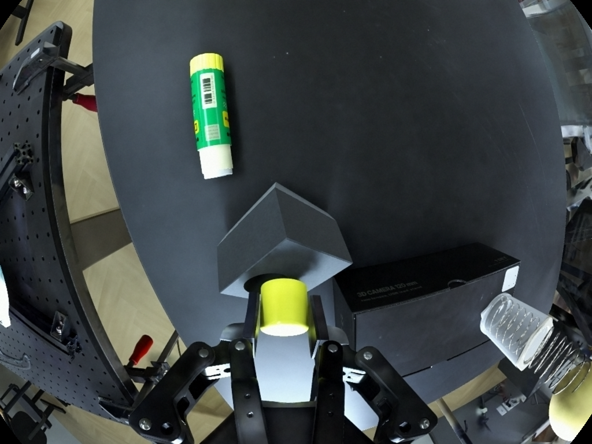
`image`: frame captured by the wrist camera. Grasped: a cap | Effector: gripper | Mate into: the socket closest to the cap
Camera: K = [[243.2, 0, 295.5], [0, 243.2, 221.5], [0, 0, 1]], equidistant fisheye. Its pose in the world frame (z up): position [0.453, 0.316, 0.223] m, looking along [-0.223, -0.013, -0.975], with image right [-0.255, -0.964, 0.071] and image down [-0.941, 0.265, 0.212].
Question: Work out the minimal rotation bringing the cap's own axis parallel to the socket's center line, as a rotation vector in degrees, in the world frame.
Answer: [8, -3, 6]
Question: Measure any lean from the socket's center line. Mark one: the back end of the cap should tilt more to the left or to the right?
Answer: right
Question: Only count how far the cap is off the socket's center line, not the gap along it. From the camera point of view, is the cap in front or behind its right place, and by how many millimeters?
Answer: In front, 3.2 mm
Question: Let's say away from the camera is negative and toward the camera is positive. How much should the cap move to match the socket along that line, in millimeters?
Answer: -3.2 mm
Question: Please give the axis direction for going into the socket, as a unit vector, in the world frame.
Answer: [0.62, 0.00, -0.78]
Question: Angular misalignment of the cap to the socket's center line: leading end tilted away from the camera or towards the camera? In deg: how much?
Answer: Away, 1°
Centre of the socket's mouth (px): [266, 284]
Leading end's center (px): [283, 288]
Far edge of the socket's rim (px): [268, 293]
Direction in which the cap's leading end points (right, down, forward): [-0.03, -0.76, 0.65]
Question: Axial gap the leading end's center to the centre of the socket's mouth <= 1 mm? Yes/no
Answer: No
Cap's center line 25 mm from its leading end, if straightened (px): [291, 323]
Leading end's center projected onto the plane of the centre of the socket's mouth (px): [281, 279]
